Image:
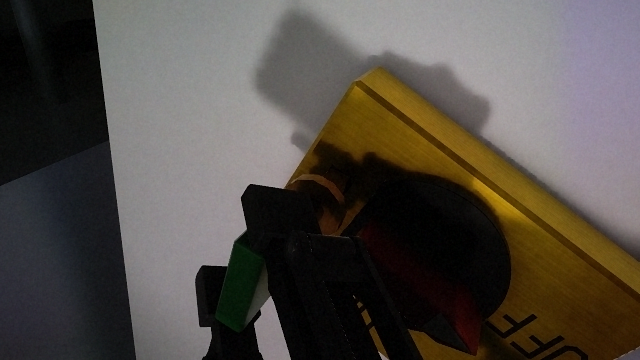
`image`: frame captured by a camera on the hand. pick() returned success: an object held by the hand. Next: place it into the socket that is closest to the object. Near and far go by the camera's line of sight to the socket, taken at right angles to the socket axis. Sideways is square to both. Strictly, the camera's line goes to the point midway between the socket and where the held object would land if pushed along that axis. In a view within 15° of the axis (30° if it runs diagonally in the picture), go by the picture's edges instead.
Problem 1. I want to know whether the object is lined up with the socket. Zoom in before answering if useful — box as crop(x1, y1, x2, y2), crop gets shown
crop(290, 120, 390, 220)
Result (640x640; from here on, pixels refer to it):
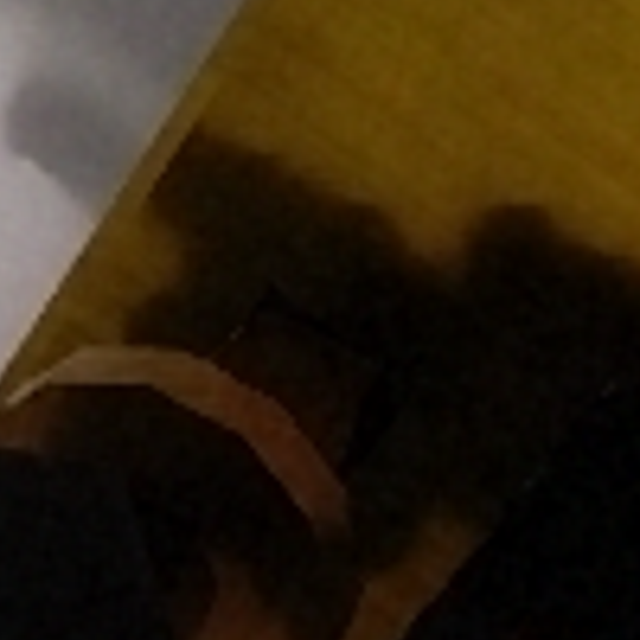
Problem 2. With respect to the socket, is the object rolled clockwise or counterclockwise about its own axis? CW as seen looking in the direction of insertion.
counterclockwise
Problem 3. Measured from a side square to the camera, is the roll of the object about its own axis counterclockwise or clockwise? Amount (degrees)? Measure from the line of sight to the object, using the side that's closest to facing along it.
17.3° counterclockwise
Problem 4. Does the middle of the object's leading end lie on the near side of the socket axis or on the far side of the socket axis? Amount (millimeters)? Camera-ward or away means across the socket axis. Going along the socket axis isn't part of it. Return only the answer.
3 mm to the near side
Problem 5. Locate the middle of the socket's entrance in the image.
(297, 399)
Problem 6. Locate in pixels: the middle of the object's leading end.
(310, 378)
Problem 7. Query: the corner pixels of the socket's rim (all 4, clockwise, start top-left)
(273, 295), (401, 396), (320, 500), (196, 402)
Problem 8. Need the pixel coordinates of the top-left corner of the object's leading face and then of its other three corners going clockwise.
(276, 301), (384, 358), (344, 454), (239, 398)
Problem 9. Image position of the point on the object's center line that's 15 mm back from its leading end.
(218, 480)
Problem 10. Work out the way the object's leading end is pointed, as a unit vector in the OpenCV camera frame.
[0.41, -0.41, 0.81]
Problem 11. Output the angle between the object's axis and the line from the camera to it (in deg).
34.0
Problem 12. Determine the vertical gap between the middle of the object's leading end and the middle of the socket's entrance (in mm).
2
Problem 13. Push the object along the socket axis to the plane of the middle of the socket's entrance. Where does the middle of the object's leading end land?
(320, 367)
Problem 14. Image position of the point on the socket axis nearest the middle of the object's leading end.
(287, 410)
